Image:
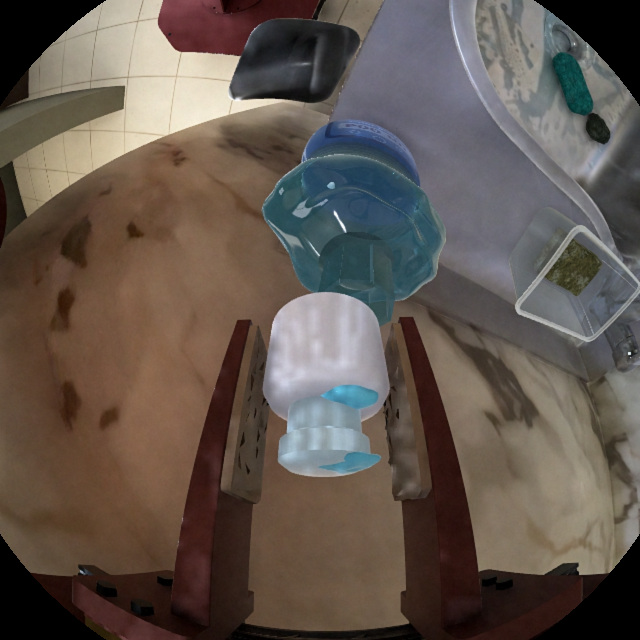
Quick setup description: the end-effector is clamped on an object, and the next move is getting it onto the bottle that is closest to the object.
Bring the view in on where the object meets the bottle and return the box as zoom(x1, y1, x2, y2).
zoom(180, 220, 460, 500)
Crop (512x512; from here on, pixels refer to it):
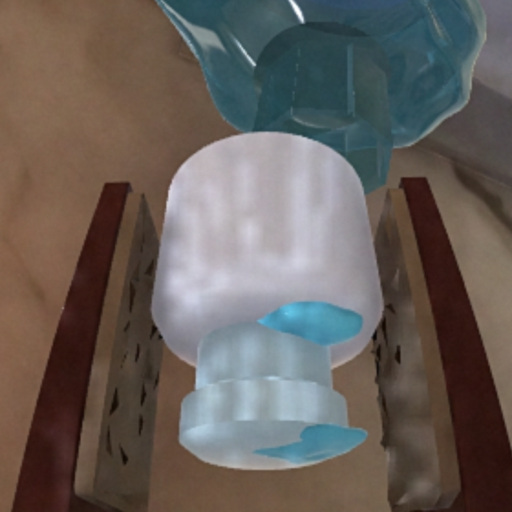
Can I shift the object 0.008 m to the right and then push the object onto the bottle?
No. Tilt the object's rear end 7 degrees to the left and 5 degrees away from the viewer, pivoting on its leading end. Then make that move, and guide it straight on.
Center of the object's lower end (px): (266, 209)
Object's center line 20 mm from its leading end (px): (267, 320)
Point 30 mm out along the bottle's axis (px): (309, 320)
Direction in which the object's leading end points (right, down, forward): [0.00, -0.70, 0.72]
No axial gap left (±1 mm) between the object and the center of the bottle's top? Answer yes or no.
No
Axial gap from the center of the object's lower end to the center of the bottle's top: 0.012 m
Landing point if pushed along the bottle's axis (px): (274, 155)
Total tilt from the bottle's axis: 9 degrees
